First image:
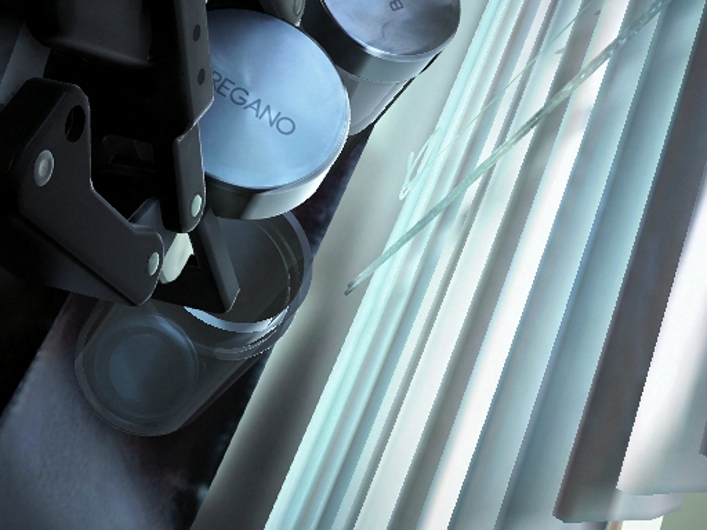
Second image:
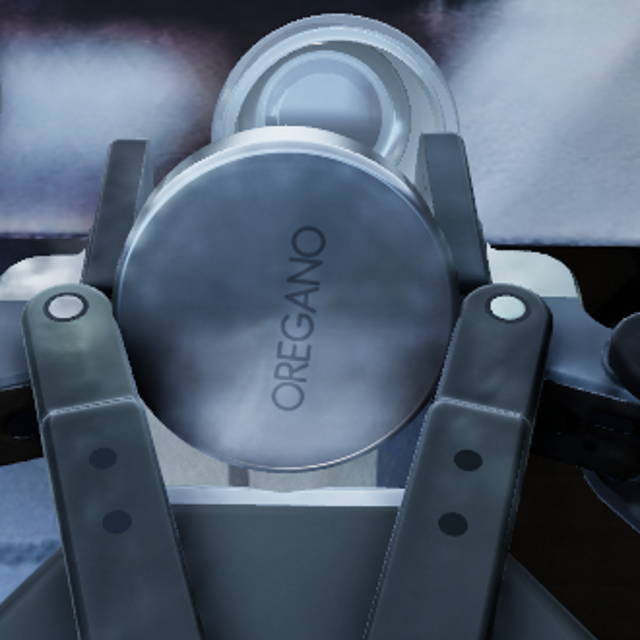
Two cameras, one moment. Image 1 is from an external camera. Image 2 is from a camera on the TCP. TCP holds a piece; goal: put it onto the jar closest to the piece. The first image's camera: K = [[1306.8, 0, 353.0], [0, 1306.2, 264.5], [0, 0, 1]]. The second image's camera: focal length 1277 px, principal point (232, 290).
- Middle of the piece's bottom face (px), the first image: (233, 127)
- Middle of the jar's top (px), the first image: (236, 255)
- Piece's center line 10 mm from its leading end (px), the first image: (244, 103)
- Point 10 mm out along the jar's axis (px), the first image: (249, 238)
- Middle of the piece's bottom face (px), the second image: (284, 286)
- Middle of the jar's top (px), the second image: (338, 147)
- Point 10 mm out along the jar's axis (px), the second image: (341, 153)
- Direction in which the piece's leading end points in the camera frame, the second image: [0.03, -0.28, 0.96]
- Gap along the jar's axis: 33.9 mm
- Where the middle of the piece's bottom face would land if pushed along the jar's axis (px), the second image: (285, 247)
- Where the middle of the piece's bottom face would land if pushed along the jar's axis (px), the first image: (189, 193)
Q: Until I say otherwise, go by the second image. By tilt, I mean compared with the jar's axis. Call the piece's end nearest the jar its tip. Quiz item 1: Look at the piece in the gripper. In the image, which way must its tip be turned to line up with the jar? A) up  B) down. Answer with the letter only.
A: B
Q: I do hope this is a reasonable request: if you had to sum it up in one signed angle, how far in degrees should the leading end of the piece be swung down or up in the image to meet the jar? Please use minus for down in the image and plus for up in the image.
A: -5°
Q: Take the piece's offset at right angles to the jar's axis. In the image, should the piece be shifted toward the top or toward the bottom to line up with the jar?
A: Toward the top
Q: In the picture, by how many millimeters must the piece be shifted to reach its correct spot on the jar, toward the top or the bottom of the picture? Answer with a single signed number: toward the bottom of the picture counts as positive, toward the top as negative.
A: -16.3 mm
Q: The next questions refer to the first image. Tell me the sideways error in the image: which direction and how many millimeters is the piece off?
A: Left, 12.0 mm
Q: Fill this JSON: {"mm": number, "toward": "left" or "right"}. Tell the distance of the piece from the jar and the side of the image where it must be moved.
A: {"mm": 12.0, "toward": "right"}
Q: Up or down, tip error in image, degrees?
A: Down 2°
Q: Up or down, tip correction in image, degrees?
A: Up 2°
